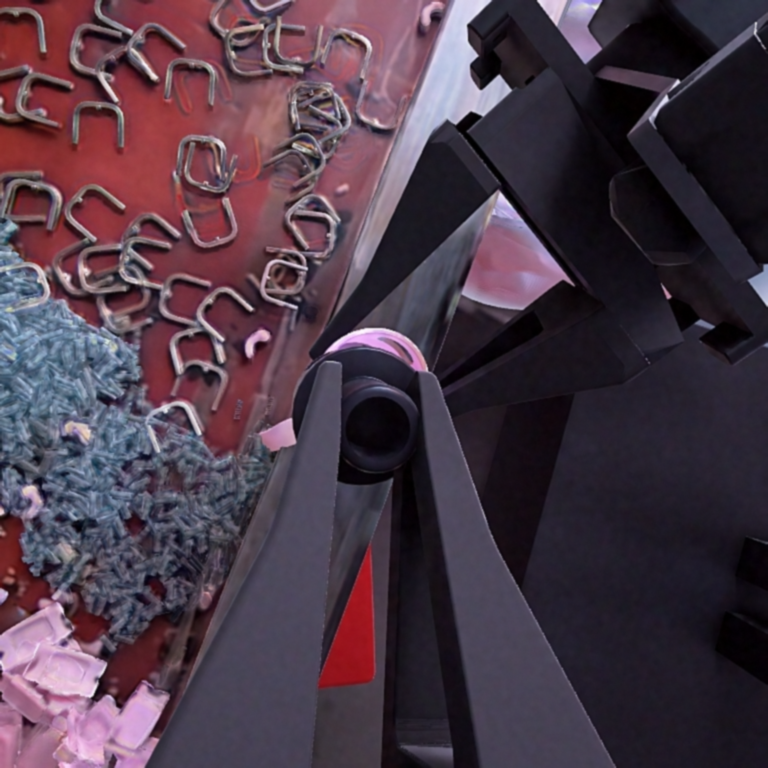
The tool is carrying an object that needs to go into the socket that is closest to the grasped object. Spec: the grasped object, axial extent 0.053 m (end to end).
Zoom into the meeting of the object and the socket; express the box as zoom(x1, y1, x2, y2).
zoom(220, 280, 490, 550)
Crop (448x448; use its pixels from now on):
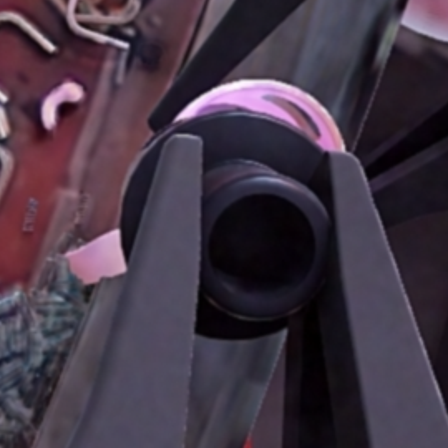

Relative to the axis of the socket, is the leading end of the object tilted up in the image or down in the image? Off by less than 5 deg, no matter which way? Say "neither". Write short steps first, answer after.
Leading end at [213, 206]
50 mm back along its center line: [258, 244]
If it were straight, that would be at [260, 235]
The difference has a component of 8.5 px down in the image
At about 10.08 px/mm, that's 8.5 / 10.08 = 0.8 mm
Its tail end leans asin(0.8 / 50) = 1° that way, so its leading end points up in the image
Final answer: neither

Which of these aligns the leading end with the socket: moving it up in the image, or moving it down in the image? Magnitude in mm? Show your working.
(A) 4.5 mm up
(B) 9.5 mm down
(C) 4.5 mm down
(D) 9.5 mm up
Leading end at [213, 206], socket at [257, 172]
Gap along the axis ≈ 18.5 mm
Pushed straight in, it lands at [203, 200]
Its miss has a component of 27.5 px down in the image
Scale that way ≈ 6.07 px/mm
Offset = 27.5 / 6.07 = 4.5 mm
Final answer: A
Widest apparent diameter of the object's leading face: 187 px
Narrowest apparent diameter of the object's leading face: 184 px
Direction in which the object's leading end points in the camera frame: [-0.14, -0.04, 0.99]
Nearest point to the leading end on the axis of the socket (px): [273, 175]
